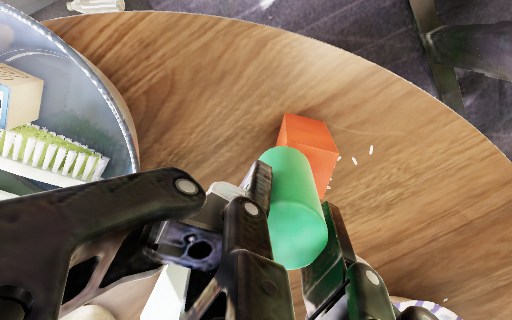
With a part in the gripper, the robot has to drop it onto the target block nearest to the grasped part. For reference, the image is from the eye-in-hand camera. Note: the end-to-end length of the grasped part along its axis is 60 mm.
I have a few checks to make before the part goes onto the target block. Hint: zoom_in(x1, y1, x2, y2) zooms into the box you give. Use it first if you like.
zoom_in(180, 60, 390, 270)
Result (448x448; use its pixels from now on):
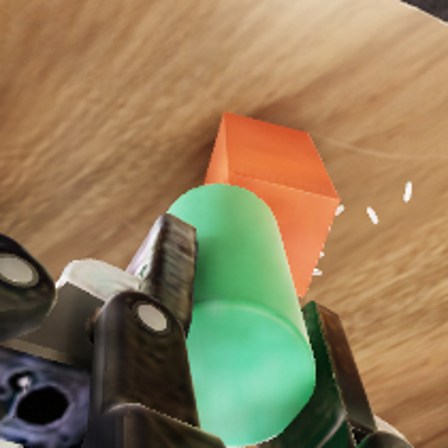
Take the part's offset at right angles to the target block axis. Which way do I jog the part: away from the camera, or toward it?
away
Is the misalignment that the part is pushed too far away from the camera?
No
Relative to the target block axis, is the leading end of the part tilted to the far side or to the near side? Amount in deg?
1° to the far side
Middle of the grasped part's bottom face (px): (219, 237)
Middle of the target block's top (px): (267, 236)
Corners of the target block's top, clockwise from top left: (228, 170), (342, 199), (304, 299), (197, 272)
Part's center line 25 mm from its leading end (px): (221, 284)
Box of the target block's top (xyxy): [197, 170, 342, 299]
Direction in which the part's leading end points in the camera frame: [0.07, -0.37, 0.93]
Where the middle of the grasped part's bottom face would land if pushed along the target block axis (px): (219, 229)
